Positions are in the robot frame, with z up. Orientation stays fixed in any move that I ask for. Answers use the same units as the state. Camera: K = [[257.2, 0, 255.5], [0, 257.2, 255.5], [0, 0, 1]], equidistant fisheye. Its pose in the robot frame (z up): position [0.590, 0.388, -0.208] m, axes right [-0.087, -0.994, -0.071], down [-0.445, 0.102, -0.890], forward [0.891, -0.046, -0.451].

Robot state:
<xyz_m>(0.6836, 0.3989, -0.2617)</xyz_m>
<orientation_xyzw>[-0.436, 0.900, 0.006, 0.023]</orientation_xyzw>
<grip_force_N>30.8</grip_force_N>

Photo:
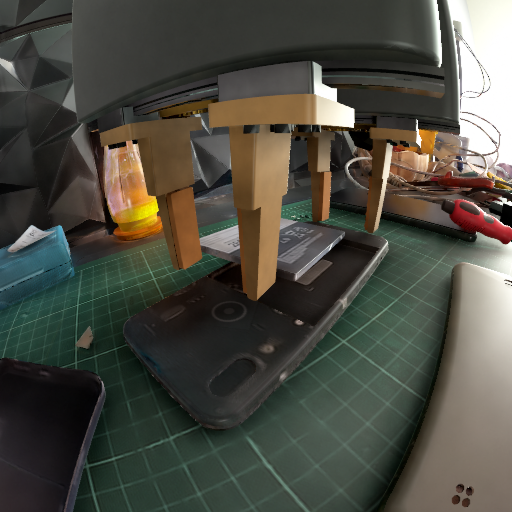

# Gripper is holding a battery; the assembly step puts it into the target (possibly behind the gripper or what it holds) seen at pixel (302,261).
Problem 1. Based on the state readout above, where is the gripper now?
(0.6836, 0.3989, -0.2617)
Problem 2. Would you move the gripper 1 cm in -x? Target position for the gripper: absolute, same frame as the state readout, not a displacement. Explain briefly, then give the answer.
Now at (0.6836, 0.3989, -0.2617)
Move by (-0.0100, 0.0000, 0.0000)
x: 0.6836 - 0.0100 = 0.6736
y: 0.3989 + 0.0000 = 0.3989
z: -0.2617 + 0.0000 = -0.2617
=> (0.6736, 0.3989, -0.2617)
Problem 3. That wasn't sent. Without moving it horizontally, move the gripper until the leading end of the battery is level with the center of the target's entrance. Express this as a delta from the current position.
(0.0000, 0.0000, -0.0065)
